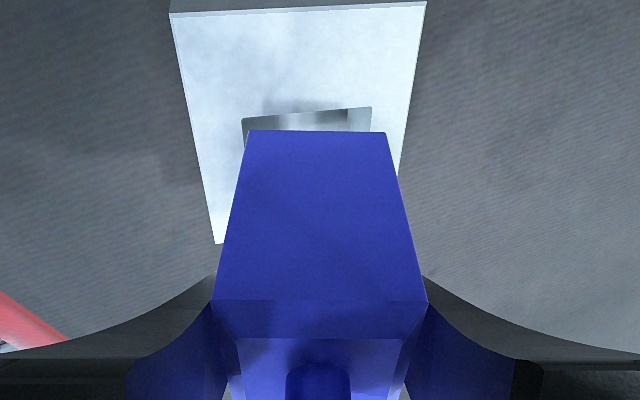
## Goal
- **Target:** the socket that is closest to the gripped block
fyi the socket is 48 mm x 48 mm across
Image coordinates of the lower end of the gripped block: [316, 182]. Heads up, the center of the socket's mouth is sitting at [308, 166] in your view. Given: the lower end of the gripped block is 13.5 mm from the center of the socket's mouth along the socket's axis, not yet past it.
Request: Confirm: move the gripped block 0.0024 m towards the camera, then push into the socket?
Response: No. That move goes the wrong way. Tilt the gripped block's tail end 11° right and 3° away from the camera, pivoting on its leading end. Move the gripped block 0.0024 m away from the camera. Then slide it straight in.
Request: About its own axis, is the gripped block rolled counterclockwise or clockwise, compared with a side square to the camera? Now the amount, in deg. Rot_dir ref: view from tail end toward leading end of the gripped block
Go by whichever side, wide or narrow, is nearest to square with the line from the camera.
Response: 2° clockwise
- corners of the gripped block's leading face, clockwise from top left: [250, 127], [384, 130], [370, 226], [258, 225]
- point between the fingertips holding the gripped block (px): [316, 296]
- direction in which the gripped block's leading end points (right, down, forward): [-0.01, -0.65, 0.76]
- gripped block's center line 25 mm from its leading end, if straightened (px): [332, 228]
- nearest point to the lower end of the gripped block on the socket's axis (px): [315, 187]
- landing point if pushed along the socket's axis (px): [308, 161]
